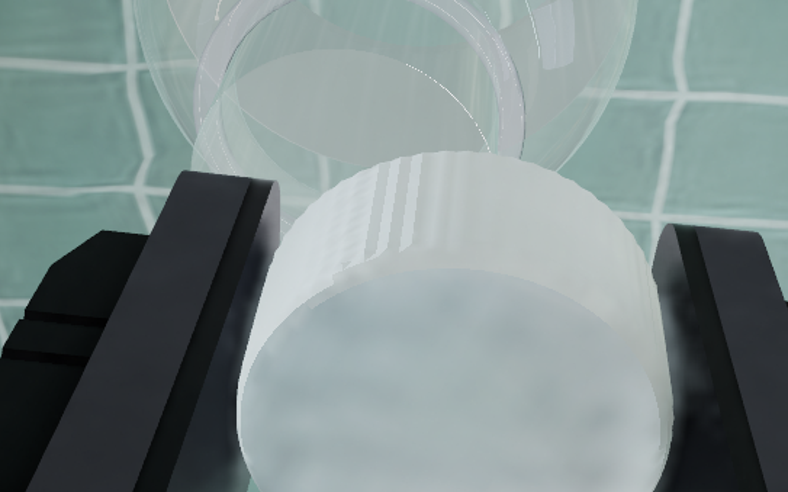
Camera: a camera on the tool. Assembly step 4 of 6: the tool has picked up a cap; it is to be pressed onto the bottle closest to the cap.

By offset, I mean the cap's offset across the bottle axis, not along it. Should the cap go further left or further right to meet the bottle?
left
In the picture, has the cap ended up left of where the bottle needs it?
No
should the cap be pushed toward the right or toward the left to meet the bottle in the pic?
toward the left
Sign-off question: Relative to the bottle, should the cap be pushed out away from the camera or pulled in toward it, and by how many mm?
In toward the camera, 2.1 mm
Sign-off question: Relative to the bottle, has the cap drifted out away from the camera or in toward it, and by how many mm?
Out away from the camera, 2.1 mm
